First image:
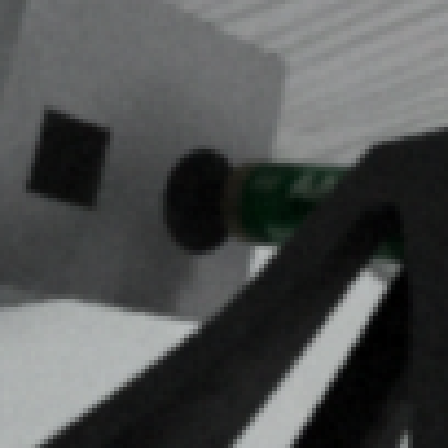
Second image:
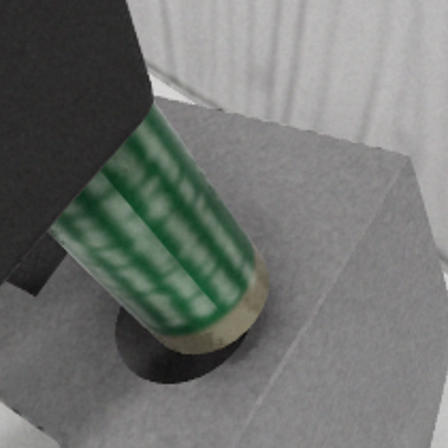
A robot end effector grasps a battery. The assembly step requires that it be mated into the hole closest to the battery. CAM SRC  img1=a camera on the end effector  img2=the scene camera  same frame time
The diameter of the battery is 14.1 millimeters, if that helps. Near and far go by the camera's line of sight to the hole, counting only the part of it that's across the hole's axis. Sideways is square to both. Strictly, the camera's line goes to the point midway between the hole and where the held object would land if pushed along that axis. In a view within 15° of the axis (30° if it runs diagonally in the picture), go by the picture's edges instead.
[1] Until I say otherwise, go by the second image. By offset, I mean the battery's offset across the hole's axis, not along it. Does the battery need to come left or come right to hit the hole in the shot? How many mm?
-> Left, 3.4 mm
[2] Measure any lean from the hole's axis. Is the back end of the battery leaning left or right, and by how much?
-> Left, 2°
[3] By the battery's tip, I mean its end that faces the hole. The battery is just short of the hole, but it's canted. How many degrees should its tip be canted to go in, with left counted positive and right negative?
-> +2°
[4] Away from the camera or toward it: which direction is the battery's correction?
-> Away from the camera.
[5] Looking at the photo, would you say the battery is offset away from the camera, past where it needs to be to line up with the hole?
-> No
